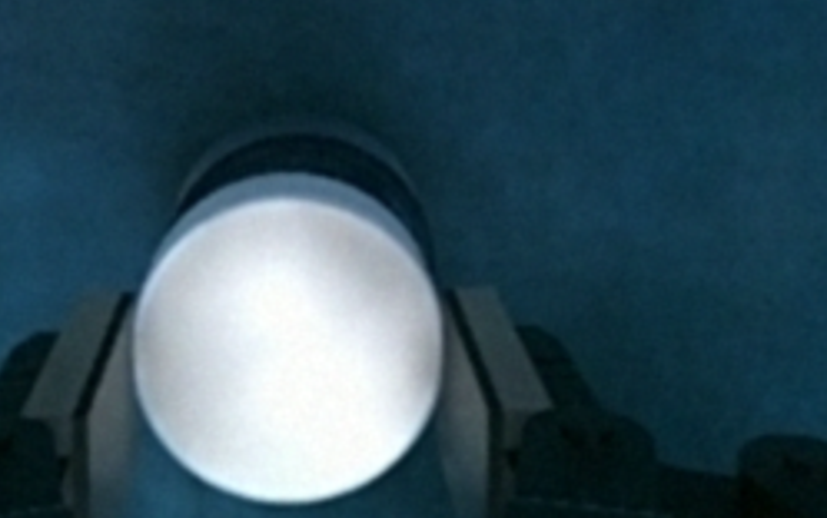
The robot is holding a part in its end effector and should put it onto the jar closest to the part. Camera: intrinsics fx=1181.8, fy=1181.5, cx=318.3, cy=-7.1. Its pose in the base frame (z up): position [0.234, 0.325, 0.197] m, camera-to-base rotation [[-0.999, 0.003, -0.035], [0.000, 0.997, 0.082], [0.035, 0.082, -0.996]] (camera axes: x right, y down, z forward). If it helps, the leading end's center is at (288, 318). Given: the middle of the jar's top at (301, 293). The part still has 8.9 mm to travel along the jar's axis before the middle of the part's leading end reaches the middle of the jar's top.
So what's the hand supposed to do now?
Shift the part 2 mm right. Then guide it straight on.
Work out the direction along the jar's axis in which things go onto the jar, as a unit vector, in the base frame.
[0.00, 0.00, -1.00]
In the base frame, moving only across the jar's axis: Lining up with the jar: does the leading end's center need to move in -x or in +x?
-x
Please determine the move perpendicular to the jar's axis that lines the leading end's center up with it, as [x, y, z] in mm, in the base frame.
[-1.9, -0.4, 0.0]
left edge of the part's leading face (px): (140, 325)
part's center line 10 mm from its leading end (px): (288, 345)
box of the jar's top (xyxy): [176, 169, 425, 413]
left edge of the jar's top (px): (174, 299)
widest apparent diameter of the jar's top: 254 px
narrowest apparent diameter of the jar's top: 243 px
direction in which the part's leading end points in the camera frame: [-0.02, -0.08, 1.00]
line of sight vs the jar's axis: 19°
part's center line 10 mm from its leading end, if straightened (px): (289, 346)
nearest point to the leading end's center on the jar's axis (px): (302, 315)
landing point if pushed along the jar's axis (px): (288, 295)
